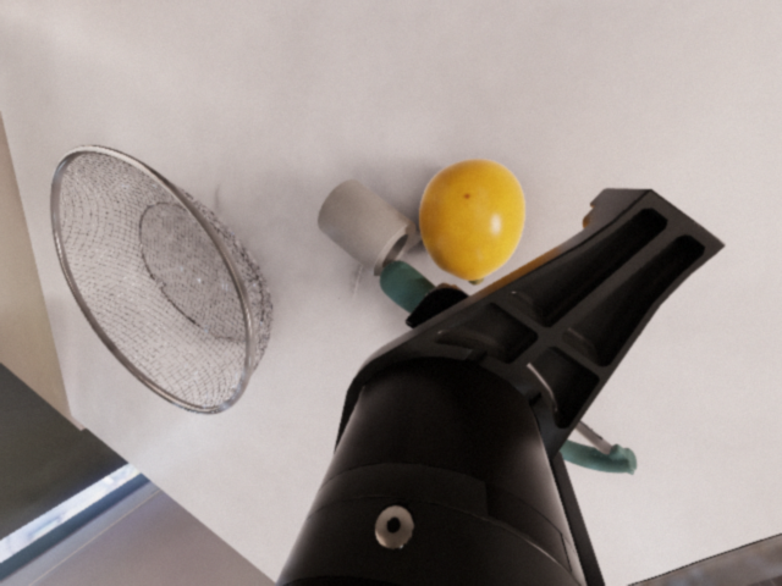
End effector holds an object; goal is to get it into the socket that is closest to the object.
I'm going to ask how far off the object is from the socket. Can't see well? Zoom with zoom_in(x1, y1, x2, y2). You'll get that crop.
zoom_in(330, 200, 460, 330)
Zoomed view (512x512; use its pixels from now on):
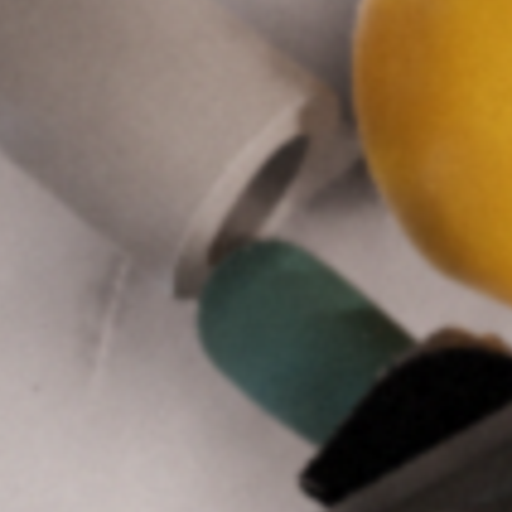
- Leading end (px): (216, 272)
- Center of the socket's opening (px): (258, 201)
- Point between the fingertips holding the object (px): (478, 455)
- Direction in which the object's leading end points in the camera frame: [-0.74, -0.63, 0.23]
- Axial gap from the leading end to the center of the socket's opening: 0.1 cm
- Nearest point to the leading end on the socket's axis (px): (265, 206)
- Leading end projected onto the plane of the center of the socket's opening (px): (210, 266)

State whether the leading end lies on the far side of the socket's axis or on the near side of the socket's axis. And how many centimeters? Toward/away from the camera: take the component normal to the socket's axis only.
Can't tell exactly from this view: somewhere between 0.2 cm to the near side and 0.9 cm to the far side. I'd look again from closer, or from another side.
